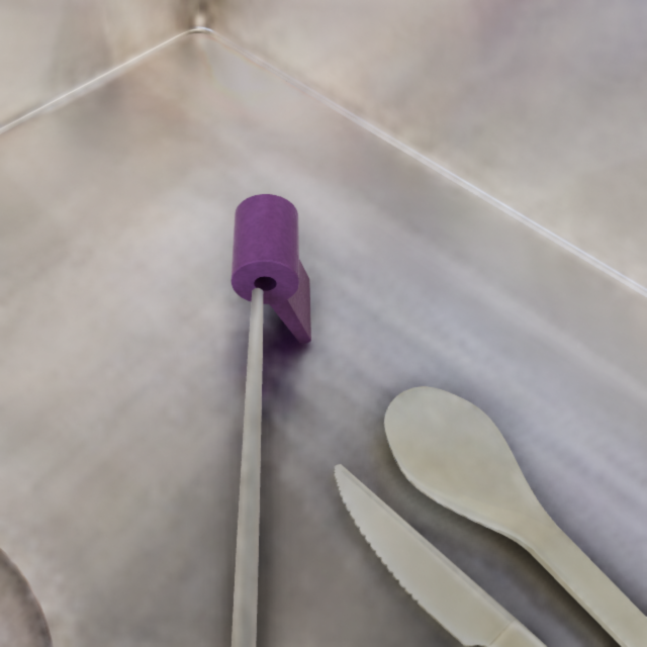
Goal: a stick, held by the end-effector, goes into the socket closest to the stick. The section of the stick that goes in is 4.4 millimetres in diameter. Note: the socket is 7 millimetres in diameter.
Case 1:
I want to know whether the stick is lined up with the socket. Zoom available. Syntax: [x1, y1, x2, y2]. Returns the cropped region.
[210, 270, 320, 380]
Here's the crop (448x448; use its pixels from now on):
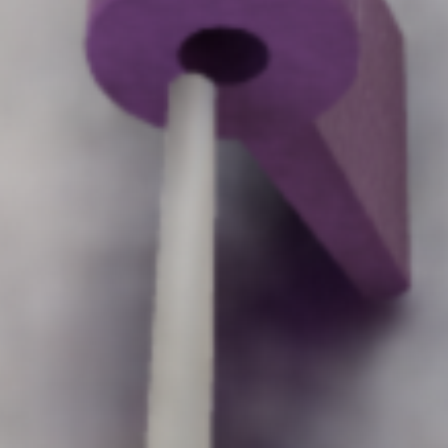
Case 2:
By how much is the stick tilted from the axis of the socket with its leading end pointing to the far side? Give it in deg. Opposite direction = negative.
-5
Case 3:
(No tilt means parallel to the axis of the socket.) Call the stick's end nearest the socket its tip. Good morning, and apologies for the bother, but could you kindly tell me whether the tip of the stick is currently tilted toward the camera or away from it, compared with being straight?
Toward
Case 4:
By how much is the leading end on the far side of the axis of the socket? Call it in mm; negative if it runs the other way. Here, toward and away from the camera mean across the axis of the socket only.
+1.8
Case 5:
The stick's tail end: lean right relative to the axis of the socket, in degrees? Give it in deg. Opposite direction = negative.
0
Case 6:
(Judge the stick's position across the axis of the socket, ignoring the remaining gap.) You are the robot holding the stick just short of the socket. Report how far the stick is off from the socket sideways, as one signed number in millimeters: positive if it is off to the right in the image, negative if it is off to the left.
-2.3 mm
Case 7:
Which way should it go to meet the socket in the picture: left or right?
Right
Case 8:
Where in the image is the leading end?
(192, 81)
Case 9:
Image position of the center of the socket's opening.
(223, 56)
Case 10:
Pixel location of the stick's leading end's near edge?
(192, 68)
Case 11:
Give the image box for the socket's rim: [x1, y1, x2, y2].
[177, 26, 269, 84]
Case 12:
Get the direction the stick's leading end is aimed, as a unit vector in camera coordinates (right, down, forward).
[-0.02, -0.86, 0.51]
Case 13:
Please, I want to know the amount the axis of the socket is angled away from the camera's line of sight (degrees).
51
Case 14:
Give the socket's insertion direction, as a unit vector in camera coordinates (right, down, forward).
[-0.03, -0.81, 0.59]
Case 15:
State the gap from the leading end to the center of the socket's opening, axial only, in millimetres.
1.1
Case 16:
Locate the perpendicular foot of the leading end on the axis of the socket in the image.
(223, 67)
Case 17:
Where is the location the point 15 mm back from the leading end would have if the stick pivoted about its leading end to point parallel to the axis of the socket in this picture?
(188, 239)
